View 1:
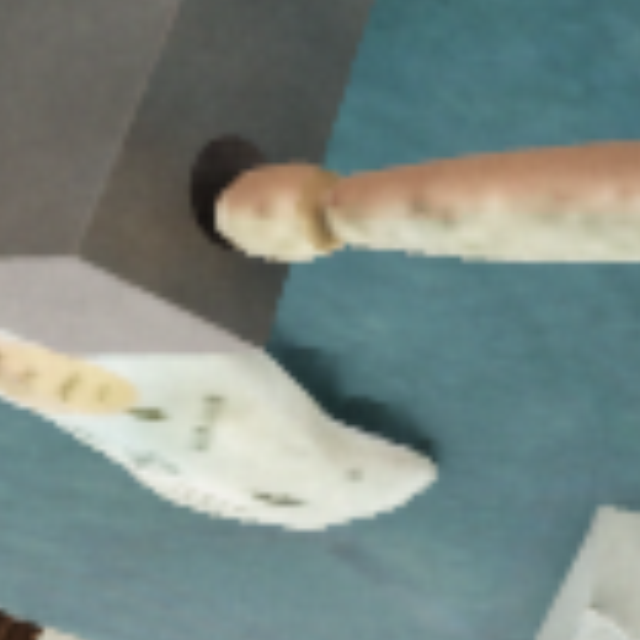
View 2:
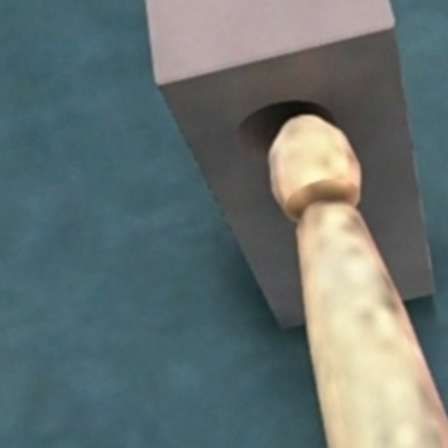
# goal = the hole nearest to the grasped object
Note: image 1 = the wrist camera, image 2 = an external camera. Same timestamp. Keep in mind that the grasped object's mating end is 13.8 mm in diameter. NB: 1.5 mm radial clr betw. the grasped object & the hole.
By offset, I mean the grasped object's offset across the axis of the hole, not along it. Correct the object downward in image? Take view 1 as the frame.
No
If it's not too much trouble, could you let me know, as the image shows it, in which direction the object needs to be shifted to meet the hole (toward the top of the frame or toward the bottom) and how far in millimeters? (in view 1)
Toward the top of the frame, 3.0 mm
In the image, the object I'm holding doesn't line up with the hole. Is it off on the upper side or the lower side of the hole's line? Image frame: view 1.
lower
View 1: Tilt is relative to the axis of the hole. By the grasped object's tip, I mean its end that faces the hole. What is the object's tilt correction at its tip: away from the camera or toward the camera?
The tip needs 4° toward the camera.
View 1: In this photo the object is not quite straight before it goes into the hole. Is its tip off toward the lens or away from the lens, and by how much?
Away from the lens, 4°
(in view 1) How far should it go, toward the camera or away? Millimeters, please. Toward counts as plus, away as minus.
-4.9 mm
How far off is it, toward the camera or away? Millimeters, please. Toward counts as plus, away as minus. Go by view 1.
+4.9 mm
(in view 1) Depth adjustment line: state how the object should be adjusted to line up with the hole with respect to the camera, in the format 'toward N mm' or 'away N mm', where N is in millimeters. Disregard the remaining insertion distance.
away 4.9 mm
